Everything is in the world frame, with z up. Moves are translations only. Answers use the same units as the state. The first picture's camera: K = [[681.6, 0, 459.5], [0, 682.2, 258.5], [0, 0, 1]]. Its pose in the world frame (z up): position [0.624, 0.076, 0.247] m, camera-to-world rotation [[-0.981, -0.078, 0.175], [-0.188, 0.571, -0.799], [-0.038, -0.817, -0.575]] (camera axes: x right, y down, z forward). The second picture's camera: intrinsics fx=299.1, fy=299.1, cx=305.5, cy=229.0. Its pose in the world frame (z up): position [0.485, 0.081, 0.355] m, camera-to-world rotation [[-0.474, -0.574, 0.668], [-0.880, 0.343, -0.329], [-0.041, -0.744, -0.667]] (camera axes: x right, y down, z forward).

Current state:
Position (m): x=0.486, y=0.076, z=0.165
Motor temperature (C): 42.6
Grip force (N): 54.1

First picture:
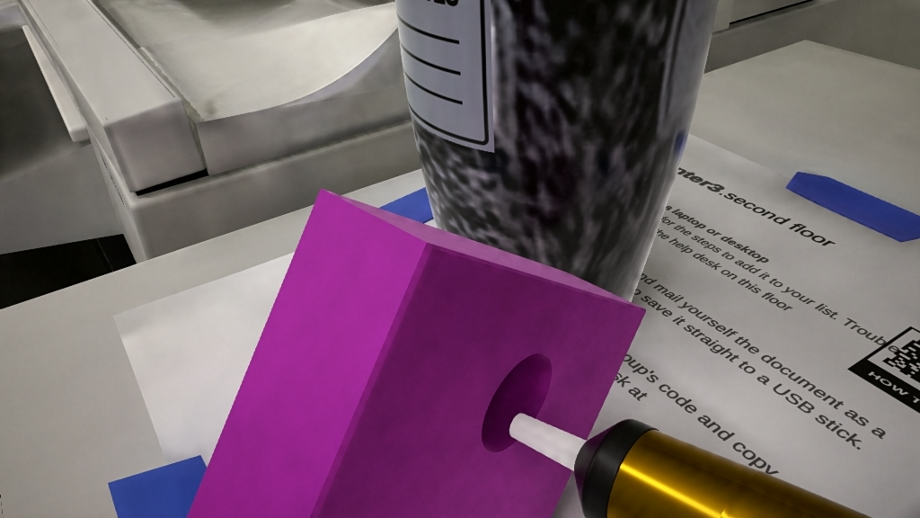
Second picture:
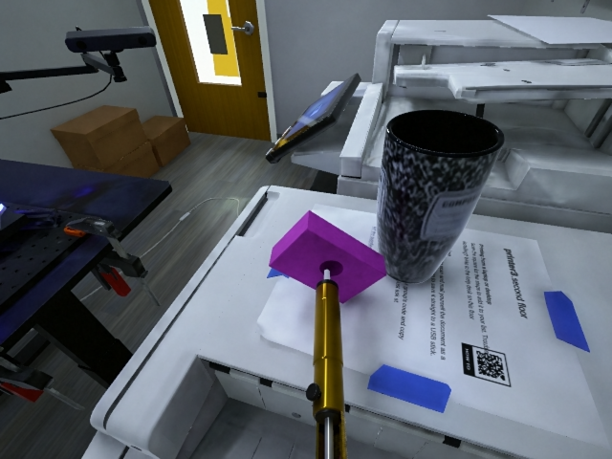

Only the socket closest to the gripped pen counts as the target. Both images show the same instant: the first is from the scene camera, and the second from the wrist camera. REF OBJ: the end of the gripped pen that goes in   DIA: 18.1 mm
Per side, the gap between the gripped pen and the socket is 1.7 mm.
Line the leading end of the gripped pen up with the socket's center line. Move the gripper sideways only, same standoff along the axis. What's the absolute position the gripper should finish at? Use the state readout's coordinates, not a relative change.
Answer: x=0.484, y=0.073, z=0.166
